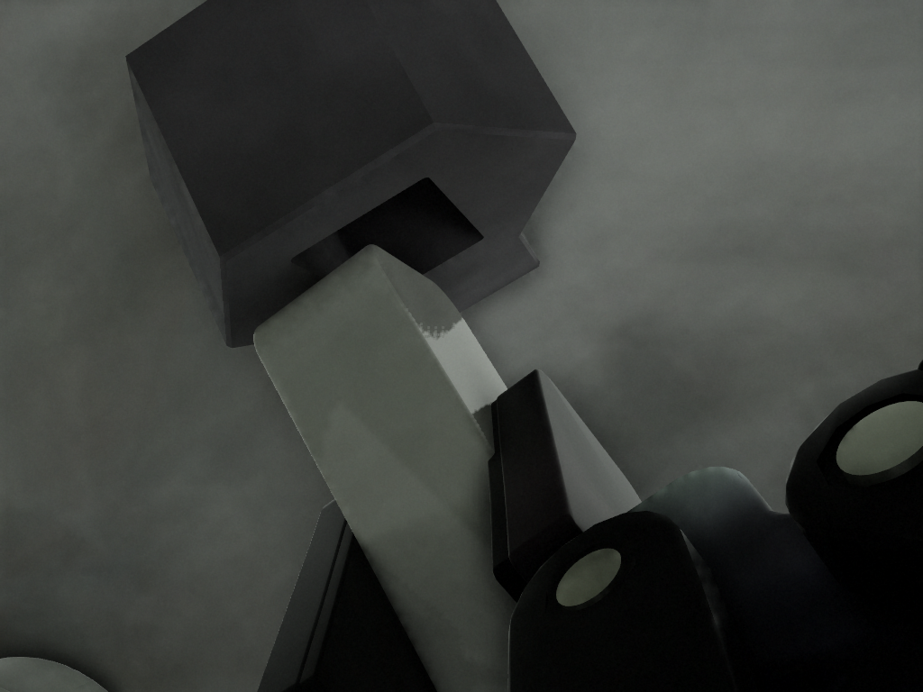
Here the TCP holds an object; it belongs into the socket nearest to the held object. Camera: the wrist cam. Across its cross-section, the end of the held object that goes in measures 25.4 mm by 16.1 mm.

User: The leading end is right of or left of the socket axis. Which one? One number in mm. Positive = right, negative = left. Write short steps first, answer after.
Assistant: Leading end at (351, 301), socket at (397, 248)
Gap along the axis ≈ 3.4 mm
Pushed straight in, it lands at (338, 277)
Its miss has a component of 65.5 px left
Scale that way ≈ 8.56 px/mm
Offset = 65.5 / 8.56 = 7.7 mm
Answer: -7.7

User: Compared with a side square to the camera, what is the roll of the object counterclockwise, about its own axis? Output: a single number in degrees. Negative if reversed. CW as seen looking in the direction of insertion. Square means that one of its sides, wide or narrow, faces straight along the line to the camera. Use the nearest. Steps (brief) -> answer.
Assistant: Across its leading end, its midline runs from (298, 341) to (405, 261)
Square to the camera, that would run from (290, 336) to (411, 267)
So it's rolled about 16° counterclockwise
Answer: 16

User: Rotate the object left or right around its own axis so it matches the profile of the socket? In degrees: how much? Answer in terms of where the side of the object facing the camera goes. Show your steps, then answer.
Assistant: Across its leading end, its midline runs from (298, 341) to (405, 261)
Matched to the socket, that would run from (296, 340) to (407, 262)
So it's rolled about 3° left
Answer: right, 3°

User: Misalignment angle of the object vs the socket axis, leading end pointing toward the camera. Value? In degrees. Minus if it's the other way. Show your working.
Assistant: If it were straight, the object would be seen about 71° from end-on
It's seen about 65° from end-on
Its rear end leans 71 - 65 = 6° toward the camera, so its leading end points away from the camera
Answer: -6

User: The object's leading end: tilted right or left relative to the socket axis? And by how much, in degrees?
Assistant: left, 3°

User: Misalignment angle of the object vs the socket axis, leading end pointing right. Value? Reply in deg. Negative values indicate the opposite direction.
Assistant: -3

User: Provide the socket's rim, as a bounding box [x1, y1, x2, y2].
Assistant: [287, 174, 484, 303]

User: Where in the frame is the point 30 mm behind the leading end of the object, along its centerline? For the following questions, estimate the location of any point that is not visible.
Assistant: (482, 527)

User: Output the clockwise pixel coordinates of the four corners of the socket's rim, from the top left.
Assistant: (287, 260), (427, 174), (484, 238), (374, 303)

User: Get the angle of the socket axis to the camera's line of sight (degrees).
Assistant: 69°

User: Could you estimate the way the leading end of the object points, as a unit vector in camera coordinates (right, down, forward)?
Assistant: [-0.50, -0.81, 0.32]
